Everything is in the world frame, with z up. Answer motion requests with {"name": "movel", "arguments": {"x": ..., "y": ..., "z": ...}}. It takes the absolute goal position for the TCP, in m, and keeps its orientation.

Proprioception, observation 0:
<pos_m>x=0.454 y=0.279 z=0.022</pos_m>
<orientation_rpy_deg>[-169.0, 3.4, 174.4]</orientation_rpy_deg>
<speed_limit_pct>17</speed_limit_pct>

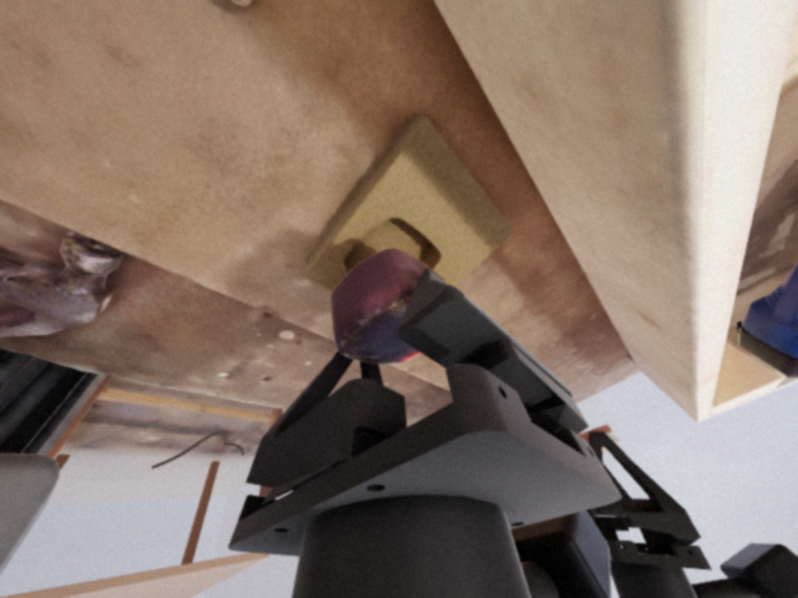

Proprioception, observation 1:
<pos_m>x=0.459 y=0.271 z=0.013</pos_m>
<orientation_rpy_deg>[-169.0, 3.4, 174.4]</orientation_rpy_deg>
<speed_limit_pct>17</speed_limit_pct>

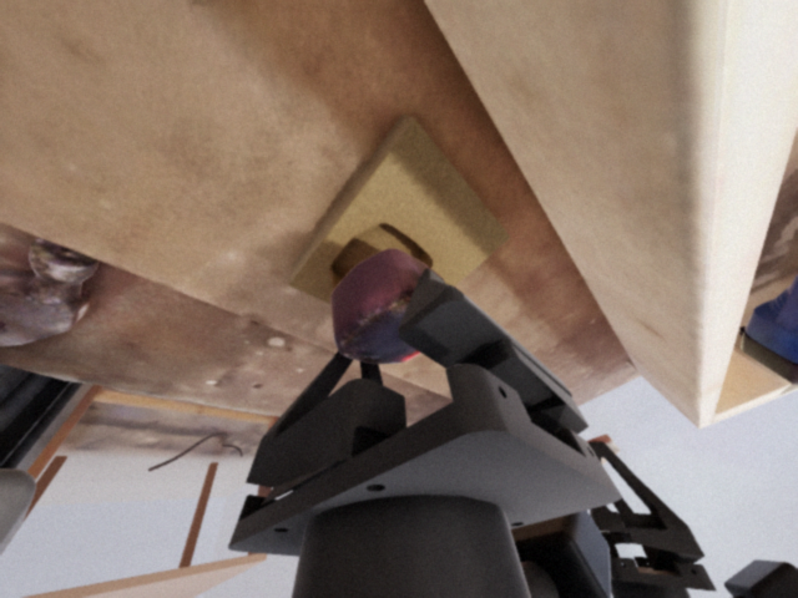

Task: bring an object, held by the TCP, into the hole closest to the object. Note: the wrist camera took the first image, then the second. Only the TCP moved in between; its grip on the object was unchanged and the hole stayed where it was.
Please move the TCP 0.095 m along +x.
{"name": "movel", "arguments": {"x": 0.554, "y": 0.271, "z": 0.013}}
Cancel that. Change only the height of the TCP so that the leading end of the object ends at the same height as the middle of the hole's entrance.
{"name": "movel", "arguments": {"x": 0.459, "y": 0.271, "z": -0.010}}
